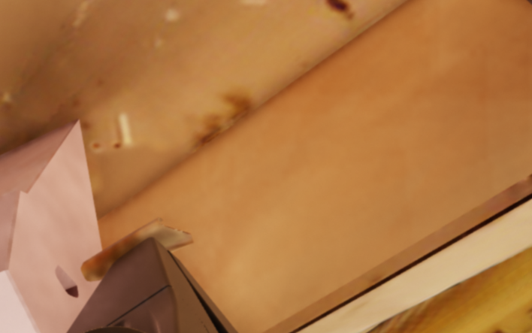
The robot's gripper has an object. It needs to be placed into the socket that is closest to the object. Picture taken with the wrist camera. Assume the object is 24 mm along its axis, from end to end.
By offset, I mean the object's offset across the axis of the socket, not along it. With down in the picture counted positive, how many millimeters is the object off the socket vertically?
-0.8 mm
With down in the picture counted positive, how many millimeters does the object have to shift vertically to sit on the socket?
0.8 mm
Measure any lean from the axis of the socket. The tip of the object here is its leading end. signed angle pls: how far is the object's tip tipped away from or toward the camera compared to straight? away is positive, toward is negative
-5.3°
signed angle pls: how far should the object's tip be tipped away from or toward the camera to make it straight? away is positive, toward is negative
+5.3°
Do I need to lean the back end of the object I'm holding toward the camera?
Yes.
